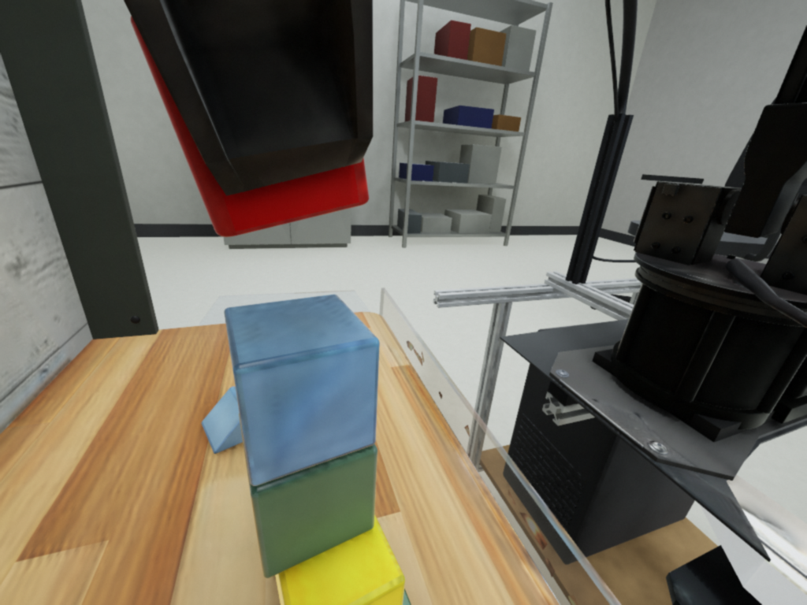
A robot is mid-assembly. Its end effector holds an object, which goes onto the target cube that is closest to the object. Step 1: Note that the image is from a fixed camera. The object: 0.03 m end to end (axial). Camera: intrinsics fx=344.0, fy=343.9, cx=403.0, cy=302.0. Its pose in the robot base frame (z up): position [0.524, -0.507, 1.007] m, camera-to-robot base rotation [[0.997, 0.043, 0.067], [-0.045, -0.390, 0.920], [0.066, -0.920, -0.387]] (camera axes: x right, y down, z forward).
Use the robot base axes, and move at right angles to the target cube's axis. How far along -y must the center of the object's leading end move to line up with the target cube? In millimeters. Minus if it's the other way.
6
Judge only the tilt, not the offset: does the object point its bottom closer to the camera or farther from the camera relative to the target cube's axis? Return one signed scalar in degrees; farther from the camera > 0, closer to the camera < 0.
8
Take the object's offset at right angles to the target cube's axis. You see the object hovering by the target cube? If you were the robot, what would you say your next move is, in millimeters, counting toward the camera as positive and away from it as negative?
+7 mm
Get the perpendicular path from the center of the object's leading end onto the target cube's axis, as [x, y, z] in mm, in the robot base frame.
[2.6, -6.1, 0.0]
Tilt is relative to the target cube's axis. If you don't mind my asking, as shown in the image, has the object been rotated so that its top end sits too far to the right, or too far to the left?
Its top end sits 11° too far to the left.
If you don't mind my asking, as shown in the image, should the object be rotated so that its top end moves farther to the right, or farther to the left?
Its top end should move 11° farther to the right.
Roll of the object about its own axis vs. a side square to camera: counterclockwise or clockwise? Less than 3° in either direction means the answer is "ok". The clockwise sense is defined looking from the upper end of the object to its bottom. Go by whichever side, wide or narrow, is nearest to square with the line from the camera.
Counterclockwise
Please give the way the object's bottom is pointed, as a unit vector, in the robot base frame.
[0.15, 0.18, -0.97]
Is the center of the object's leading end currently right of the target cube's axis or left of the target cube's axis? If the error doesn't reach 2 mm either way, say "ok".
ok
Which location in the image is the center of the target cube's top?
(297, 321)
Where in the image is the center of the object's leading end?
(285, 202)
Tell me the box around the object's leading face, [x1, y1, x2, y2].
[209, 177, 374, 241]
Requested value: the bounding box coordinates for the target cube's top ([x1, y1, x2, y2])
[222, 292, 382, 369]
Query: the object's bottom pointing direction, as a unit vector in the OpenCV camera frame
[0.08, 0.83, 0.55]
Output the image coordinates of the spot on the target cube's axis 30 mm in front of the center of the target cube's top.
(288, 182)
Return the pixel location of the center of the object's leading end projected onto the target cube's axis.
(290, 207)
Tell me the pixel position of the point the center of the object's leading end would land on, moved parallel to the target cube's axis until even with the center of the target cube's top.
(292, 310)
